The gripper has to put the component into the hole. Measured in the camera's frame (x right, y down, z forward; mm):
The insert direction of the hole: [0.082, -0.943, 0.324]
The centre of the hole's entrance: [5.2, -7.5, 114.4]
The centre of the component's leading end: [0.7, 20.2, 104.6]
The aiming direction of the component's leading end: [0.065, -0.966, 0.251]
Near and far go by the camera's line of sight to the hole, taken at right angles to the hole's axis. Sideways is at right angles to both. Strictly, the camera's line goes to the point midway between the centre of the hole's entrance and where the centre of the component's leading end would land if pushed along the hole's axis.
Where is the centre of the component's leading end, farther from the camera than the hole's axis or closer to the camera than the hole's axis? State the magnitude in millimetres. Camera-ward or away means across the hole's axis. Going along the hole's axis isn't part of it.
0.3 mm closer
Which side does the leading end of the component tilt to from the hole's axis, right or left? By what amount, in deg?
1° left
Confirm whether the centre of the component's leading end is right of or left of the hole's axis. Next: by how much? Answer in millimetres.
2.1 mm left
